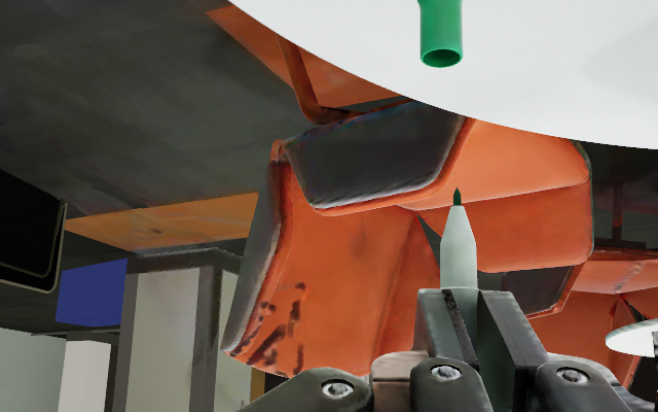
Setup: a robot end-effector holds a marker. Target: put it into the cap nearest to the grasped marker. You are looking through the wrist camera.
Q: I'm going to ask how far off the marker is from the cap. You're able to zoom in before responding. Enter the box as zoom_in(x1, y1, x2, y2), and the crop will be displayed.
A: zoom_in(268, 0, 658, 390)
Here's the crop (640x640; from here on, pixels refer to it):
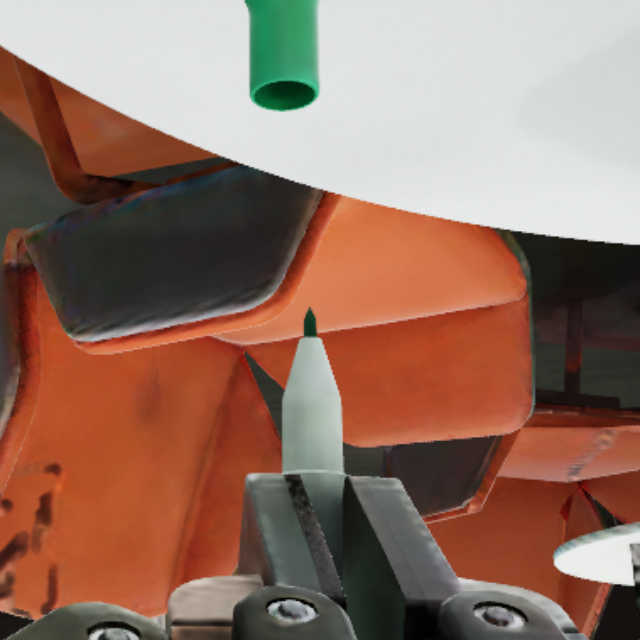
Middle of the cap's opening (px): (284, 95)
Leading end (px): (309, 305)
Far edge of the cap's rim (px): (284, 110)
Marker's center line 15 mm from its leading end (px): (311, 407)
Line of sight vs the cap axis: 61.9°
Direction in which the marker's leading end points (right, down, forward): [0.02, -0.97, 0.24]
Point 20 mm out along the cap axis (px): (286, 216)
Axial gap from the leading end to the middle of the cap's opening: 3.4 cm
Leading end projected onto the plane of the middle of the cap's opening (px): (306, 95)

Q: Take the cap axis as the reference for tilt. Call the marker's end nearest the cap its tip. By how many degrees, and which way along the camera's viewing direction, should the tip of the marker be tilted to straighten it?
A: 3.4° away from the camera

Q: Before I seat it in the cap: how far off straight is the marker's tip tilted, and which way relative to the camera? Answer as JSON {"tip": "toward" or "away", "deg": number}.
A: {"tip": "toward", "deg": 3.4}

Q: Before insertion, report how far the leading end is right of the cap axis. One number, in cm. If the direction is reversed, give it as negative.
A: 0.3

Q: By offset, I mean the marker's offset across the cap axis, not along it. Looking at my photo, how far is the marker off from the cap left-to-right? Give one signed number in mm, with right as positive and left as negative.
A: +3 mm
